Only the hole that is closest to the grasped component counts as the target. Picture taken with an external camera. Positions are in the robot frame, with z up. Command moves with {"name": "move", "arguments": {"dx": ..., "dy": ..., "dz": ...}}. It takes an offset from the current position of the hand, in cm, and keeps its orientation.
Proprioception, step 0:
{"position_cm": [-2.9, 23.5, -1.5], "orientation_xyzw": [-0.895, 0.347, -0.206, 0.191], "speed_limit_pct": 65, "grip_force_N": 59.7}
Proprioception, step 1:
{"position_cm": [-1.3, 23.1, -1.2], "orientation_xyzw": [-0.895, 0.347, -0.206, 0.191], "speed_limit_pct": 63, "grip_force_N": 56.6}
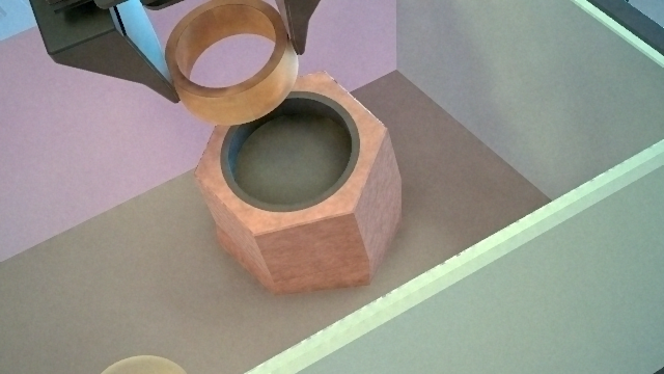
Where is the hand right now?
[-1.3, 23.1, -1.2]
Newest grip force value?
56.6 N
